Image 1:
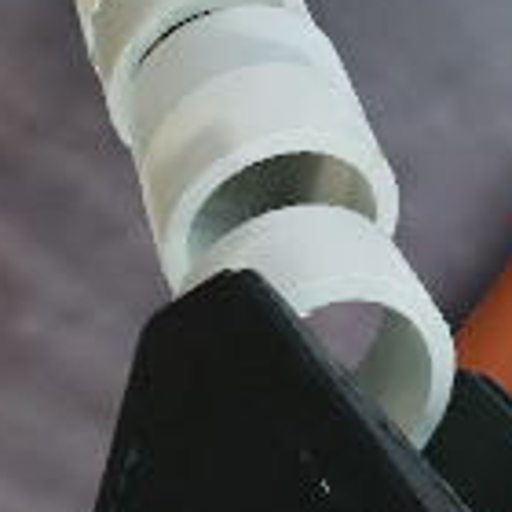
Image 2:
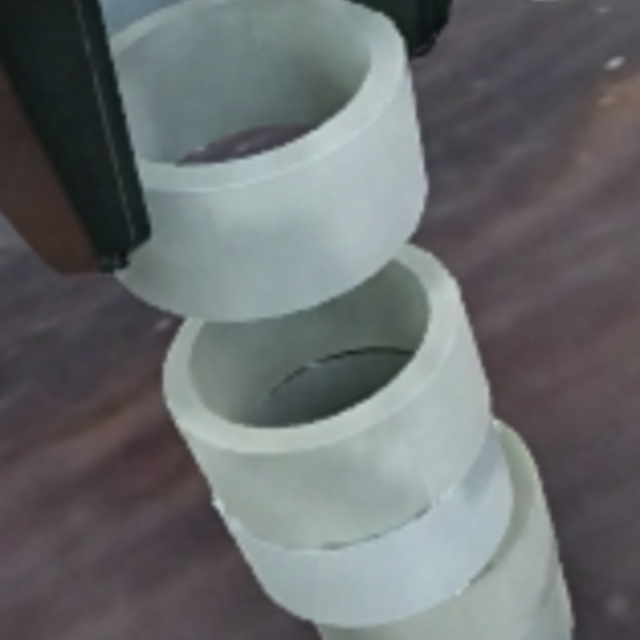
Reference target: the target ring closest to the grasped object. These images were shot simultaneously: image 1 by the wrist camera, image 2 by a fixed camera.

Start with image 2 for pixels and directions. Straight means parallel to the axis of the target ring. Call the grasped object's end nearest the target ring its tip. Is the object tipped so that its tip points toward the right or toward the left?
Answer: Its tip points toward the left.
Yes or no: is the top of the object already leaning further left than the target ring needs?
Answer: no
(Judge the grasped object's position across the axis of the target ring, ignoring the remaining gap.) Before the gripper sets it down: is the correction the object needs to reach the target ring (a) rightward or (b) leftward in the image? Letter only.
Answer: b
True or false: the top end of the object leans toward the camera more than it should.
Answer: True
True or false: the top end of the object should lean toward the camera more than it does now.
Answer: False
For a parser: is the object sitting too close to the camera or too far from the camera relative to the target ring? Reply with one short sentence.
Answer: It is too far from the camera.
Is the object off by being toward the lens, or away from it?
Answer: Away from the lens, 2.1 mm.
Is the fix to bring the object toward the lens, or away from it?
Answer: Toward the lens, 2.1 mm.
